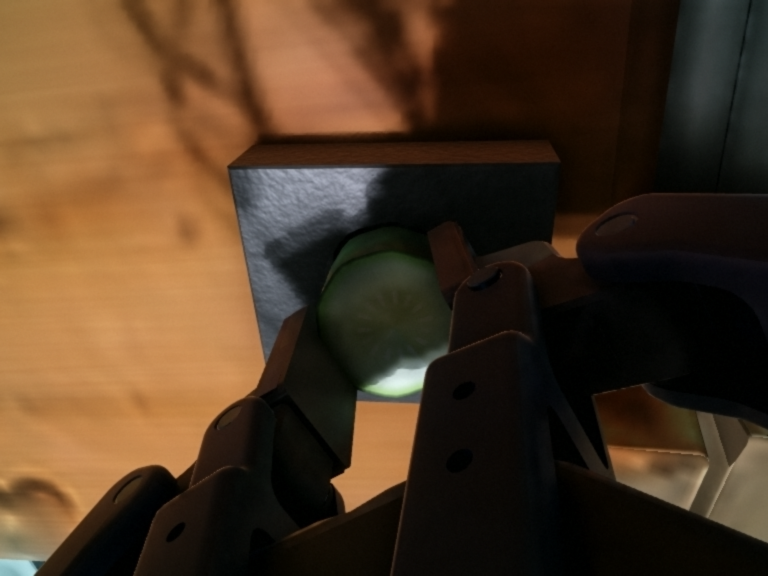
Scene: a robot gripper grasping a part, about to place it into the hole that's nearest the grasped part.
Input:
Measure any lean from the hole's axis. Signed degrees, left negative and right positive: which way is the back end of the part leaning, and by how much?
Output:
+3°
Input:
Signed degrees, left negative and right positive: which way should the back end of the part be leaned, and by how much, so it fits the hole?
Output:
-3°
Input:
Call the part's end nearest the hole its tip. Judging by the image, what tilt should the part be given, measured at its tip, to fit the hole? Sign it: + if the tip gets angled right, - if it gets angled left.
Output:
3°
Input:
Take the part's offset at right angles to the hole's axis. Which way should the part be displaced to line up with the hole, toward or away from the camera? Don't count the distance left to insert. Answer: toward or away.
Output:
away
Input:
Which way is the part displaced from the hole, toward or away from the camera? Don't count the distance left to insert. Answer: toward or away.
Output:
toward
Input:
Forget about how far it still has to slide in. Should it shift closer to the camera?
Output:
No
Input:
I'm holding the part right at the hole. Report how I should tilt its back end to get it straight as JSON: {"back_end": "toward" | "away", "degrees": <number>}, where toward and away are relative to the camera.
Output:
{"back_end": "away", "degrees": 10}
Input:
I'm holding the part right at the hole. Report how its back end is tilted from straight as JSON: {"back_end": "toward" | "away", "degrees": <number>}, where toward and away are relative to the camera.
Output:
{"back_end": "toward", "degrees": 10}
